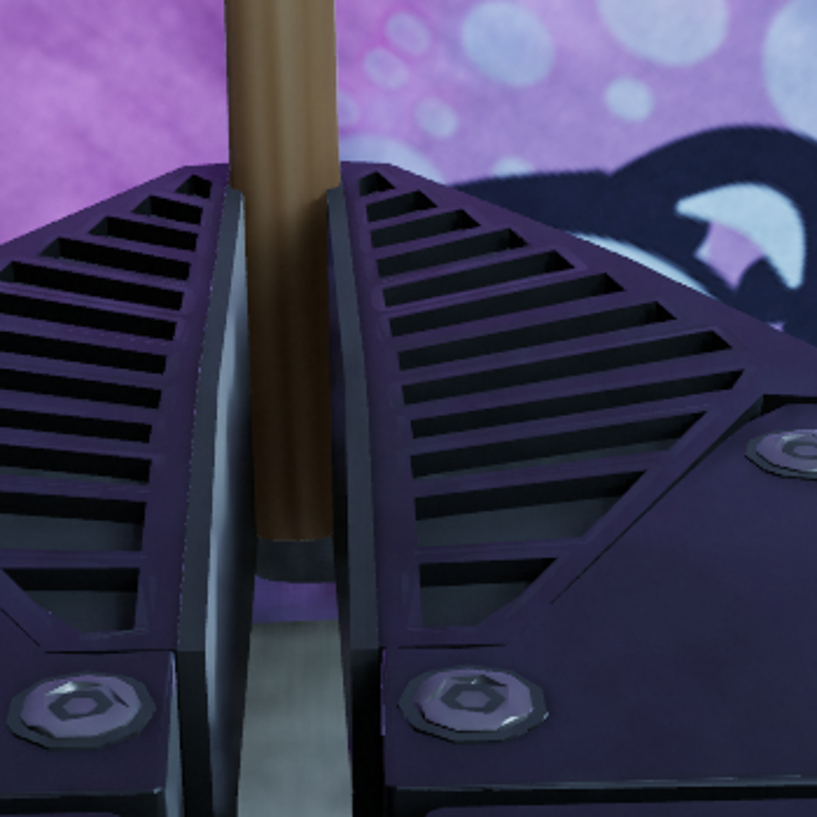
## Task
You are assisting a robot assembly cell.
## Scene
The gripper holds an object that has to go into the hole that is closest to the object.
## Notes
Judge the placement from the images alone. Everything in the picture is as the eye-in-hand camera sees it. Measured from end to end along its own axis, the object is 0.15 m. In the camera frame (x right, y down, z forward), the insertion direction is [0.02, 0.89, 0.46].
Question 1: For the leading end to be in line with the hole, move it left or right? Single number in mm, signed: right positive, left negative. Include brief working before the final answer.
Leading end at (294, 531), hole at (319, 556)
Gap along the axis ≈ 3.0 mm
Pushed straight in, it lands at (296, 568)
Its miss has a component of 23.8 px left
Scale that way ≈ 13.73 px/mm
Offset = 23.8 / 13.73 = 1.7 mm
=> +1.7

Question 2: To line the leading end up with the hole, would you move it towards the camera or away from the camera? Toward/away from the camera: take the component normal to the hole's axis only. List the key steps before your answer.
Leading end at (294, 531), hole at (319, 556)
Gap along the axis ≈ 3.0 mm
Pushed straight in, it lands at (296, 568)
Its miss has a component of 11.1 px towards the camera
Scale that way ≈ 6.4 px/mm
Offset = 11.1 / 6.4 = 1.7 mm
=> Away

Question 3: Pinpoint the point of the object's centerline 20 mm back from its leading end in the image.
(287, 265)

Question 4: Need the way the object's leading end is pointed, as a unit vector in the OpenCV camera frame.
[0.02, 0.90, 0.44]

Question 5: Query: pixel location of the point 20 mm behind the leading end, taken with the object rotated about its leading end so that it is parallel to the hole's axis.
(286, 266)
